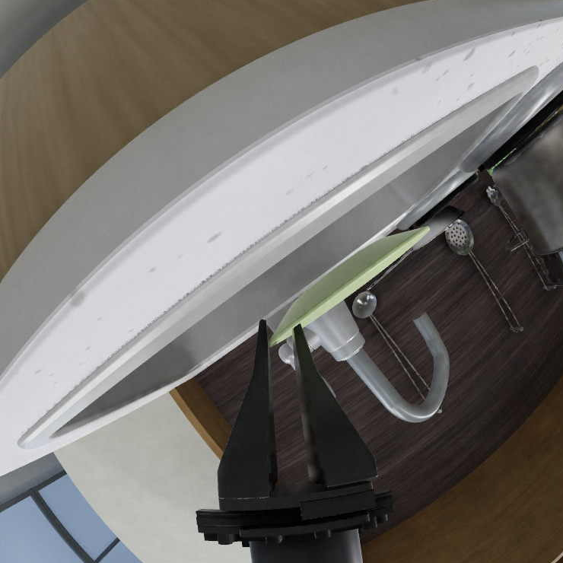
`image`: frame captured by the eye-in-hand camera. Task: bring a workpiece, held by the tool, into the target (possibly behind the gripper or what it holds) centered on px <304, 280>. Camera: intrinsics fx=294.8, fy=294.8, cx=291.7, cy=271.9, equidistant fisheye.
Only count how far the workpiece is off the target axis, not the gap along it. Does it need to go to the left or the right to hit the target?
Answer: left
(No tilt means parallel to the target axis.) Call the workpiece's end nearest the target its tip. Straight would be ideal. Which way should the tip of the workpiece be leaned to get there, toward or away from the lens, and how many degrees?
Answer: Toward the lens, 4°
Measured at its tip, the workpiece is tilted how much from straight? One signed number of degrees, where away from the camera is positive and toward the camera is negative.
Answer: +4°
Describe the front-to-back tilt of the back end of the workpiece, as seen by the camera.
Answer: Leaning toward the camera
